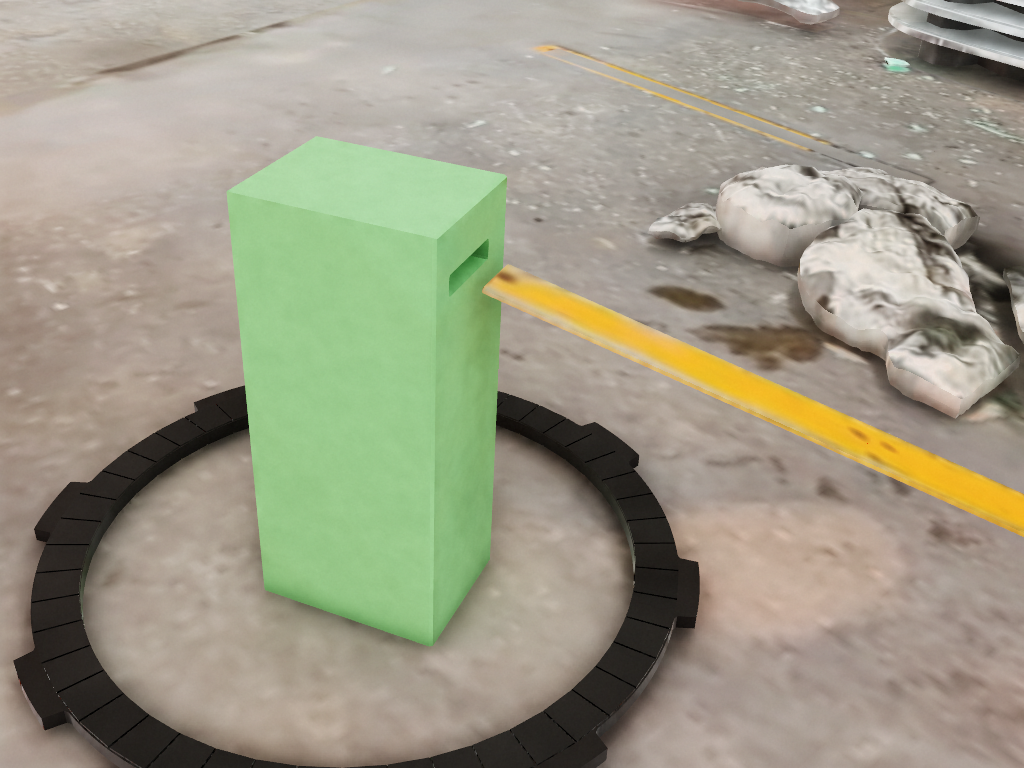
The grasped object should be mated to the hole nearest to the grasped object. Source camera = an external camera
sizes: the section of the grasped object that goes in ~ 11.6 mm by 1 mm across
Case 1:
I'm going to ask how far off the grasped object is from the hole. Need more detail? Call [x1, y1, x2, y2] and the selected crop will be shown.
[360, 100, 720, 460]
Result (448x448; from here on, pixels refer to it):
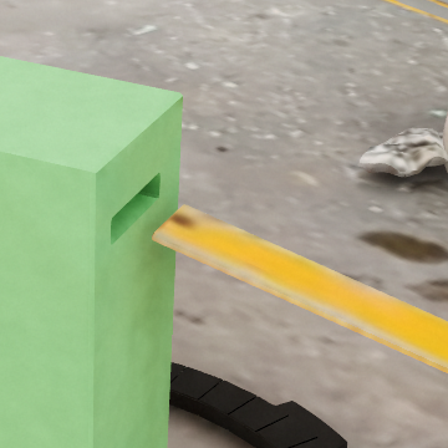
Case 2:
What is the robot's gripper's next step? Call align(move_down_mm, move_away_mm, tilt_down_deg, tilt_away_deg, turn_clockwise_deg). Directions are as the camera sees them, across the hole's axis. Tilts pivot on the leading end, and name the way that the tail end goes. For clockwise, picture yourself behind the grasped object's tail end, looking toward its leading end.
align(-0.7, -3.5, -11, -8, -7)
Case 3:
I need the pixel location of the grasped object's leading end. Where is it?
x=167, y=220
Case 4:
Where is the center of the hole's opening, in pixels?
x=136, y=207
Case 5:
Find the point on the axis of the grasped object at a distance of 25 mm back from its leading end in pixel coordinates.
x=357, y=305
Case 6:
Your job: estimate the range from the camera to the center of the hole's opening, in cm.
17.1 cm
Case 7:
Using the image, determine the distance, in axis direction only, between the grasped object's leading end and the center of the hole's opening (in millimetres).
3 mm
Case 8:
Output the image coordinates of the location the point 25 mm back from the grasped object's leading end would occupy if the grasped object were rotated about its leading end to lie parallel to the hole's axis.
x=367, y=267
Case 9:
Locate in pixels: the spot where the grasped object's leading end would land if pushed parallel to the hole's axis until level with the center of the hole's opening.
x=145, y=215
